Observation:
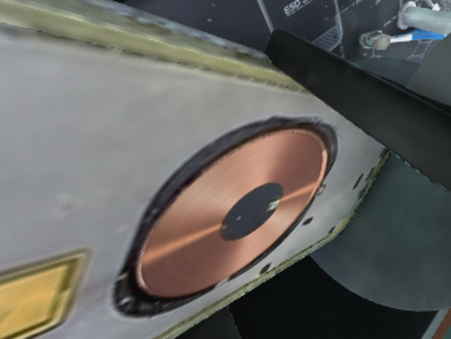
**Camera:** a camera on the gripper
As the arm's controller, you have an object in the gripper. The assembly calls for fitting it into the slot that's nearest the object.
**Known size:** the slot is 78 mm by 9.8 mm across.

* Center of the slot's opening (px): (369, 169)
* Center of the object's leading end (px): (372, 169)
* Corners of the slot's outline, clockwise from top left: (398, 98), (417, 108), (340, 237), (325, 223)
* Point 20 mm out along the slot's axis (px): (359, 176)
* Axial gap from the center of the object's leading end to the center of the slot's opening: 2.7 mm
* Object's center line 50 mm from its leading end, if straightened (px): (337, 195)
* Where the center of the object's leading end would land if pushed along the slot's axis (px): (373, 168)
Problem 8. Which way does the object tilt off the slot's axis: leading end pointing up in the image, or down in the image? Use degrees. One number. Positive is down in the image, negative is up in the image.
+2
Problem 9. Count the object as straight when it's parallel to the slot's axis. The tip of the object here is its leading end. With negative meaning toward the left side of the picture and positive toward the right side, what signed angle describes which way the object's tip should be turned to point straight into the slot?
-12°
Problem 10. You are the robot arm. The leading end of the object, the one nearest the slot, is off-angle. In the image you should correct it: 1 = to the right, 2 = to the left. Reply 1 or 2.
2
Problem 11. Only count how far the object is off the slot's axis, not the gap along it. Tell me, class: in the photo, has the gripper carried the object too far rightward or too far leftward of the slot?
It has carried it too far rightward.
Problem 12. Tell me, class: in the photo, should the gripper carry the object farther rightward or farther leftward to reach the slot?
It should carry it farther leftward.
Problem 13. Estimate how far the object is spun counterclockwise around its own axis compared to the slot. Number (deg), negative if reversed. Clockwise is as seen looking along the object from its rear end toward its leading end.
-1
